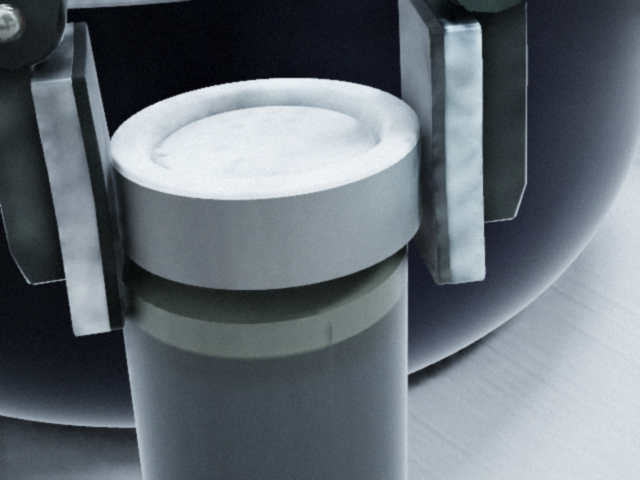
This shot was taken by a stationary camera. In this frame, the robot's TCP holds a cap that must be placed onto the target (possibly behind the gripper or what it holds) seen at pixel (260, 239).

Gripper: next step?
Swing the cap's rear end 5° toward the camera, pivoting on its lower end. Shift the cap 1.6 mm left and 2.2 mm away from the camera. Then push it straight on.
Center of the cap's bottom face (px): (271, 218)
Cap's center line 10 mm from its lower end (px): (265, 149)
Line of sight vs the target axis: 59°
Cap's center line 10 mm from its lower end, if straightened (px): (266, 152)
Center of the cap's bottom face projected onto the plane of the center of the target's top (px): (273, 247)
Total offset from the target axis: 2.8 mm
